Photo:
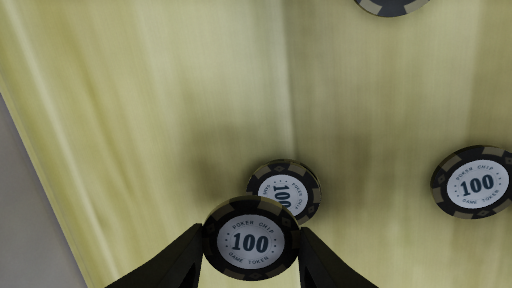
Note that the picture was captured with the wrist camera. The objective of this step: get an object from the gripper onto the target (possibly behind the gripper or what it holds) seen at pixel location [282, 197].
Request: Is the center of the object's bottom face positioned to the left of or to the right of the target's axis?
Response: Left
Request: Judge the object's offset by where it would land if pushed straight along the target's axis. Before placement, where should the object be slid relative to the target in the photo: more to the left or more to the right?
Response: It should be slid more to the right.
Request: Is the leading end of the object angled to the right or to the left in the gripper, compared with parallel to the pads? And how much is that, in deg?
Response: Unclear from this view: somewhere between 21 degrees left and 9 degrees right. A closer look or another angle would help.
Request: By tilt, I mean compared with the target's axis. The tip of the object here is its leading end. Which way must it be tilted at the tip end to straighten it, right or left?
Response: right
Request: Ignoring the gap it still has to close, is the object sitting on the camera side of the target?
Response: Yes
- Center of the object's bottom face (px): (251, 237)
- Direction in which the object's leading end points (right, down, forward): [0.01, -0.35, 0.94]
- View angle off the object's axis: 40 degrees
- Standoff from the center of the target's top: 39 mm
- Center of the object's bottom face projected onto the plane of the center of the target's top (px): (262, 189)
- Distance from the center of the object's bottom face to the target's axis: 12 mm
